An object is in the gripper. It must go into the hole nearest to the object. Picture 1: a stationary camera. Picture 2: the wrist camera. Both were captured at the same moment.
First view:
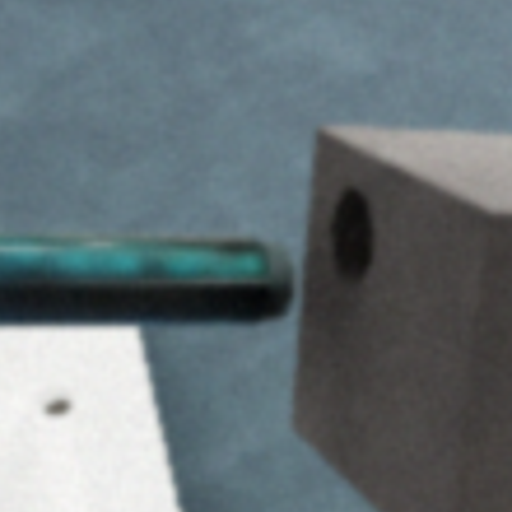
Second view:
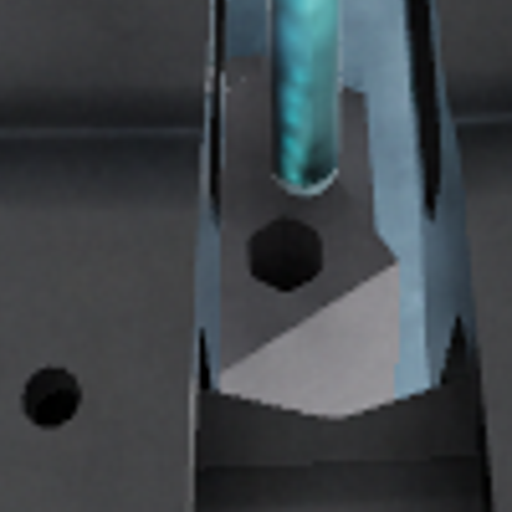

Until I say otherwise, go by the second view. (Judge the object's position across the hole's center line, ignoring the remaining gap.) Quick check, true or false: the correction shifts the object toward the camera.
True

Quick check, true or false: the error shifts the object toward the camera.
False

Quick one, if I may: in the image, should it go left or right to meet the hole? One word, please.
left

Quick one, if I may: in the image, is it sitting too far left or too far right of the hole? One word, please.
right
